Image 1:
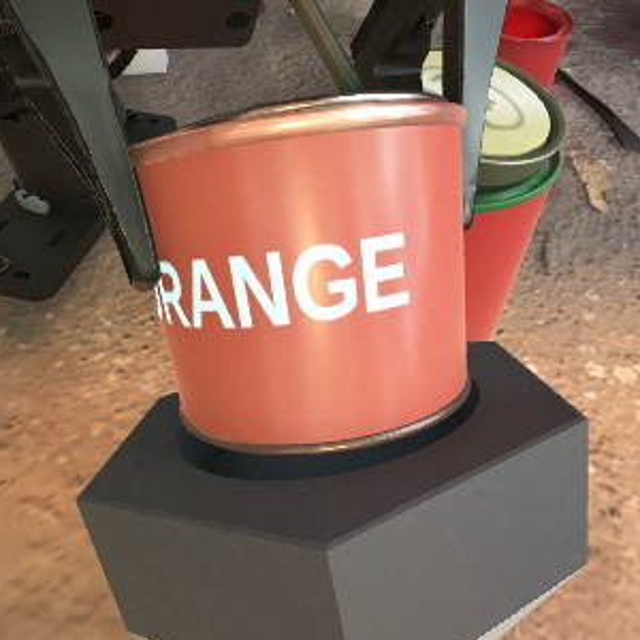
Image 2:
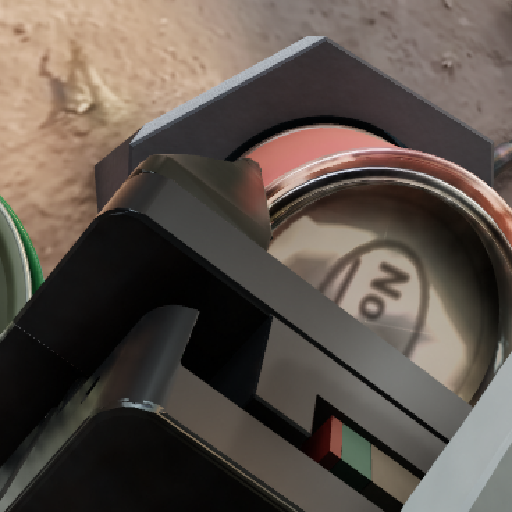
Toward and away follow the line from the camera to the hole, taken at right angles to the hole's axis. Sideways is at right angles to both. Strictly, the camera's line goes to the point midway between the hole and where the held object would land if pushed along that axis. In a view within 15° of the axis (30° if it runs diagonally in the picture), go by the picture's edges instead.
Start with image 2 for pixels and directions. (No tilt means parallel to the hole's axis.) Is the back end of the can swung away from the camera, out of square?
No
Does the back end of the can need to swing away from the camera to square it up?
Yes
